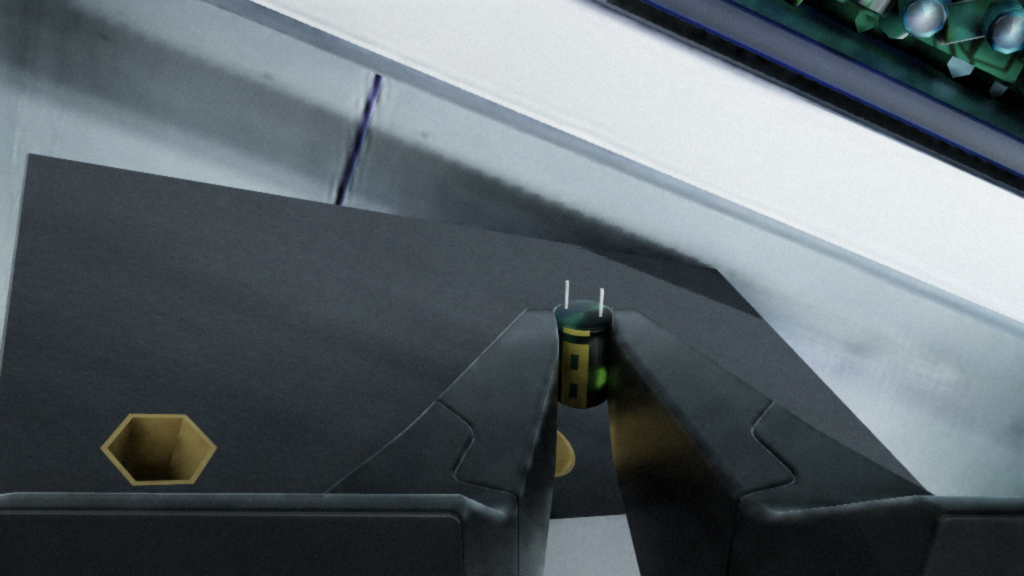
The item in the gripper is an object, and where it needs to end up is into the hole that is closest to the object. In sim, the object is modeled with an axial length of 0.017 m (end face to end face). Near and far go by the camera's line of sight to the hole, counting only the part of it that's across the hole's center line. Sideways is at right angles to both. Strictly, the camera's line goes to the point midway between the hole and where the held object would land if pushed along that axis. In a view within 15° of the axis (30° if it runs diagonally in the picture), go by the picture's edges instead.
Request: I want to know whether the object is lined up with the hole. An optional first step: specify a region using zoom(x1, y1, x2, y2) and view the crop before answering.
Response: zoom(380, 216, 740, 576)
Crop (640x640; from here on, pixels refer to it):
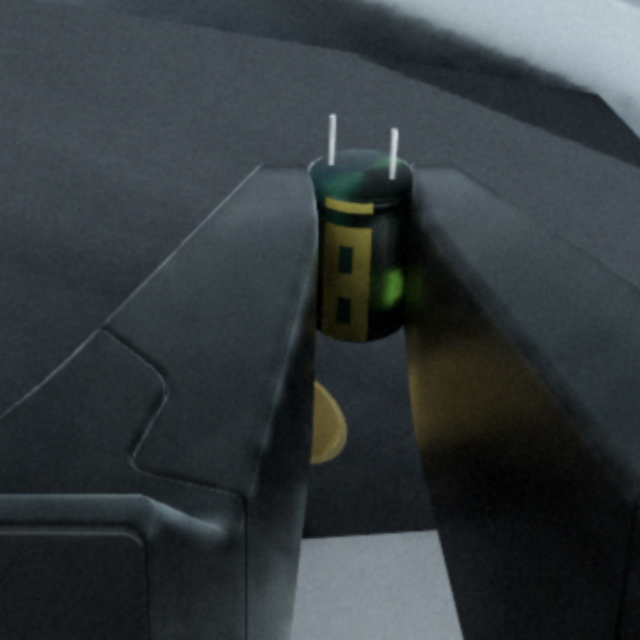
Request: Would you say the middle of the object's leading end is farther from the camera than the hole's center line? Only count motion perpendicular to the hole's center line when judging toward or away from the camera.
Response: No
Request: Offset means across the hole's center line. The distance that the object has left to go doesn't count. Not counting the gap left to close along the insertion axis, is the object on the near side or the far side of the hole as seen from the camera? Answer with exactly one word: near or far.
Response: near
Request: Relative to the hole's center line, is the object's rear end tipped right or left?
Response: Left
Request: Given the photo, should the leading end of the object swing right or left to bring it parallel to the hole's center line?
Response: Left
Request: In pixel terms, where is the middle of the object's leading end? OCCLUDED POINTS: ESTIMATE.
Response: [355, 316]
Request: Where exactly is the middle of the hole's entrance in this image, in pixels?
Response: [281, 408]
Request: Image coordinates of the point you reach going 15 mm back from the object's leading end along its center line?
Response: [362, 150]
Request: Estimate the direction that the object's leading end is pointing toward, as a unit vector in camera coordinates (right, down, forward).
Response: [0.00, 0.89, 0.45]
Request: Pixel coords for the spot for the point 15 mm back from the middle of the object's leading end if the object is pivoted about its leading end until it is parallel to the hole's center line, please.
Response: [442, 171]
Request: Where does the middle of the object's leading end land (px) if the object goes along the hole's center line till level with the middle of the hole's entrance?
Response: [274, 449]
